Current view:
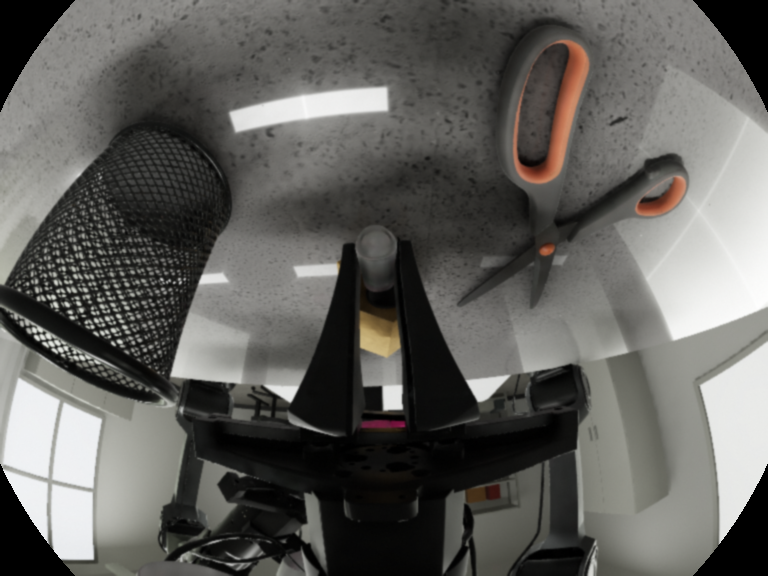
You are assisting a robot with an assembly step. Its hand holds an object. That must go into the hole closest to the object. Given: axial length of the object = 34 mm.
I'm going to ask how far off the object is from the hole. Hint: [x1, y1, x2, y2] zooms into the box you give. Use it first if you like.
[300, 180, 460, 340]
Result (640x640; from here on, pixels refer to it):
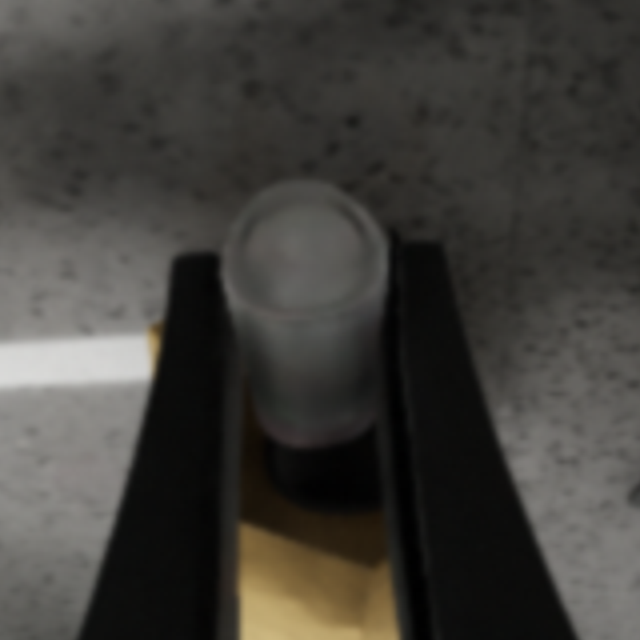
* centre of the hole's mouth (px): (346, 447)
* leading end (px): (316, 391)
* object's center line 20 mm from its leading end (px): (309, 315)
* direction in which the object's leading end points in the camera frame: [0.02, 0.36, 0.93]
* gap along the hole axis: 7.9 mm
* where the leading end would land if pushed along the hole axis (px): (313, 430)
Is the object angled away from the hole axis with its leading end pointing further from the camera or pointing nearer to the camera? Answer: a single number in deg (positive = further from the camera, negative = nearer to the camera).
15
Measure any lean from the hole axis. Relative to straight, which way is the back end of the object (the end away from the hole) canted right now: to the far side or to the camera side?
Camera side
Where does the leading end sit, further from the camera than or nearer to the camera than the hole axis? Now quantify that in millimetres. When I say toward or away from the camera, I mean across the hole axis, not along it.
2.1 mm further
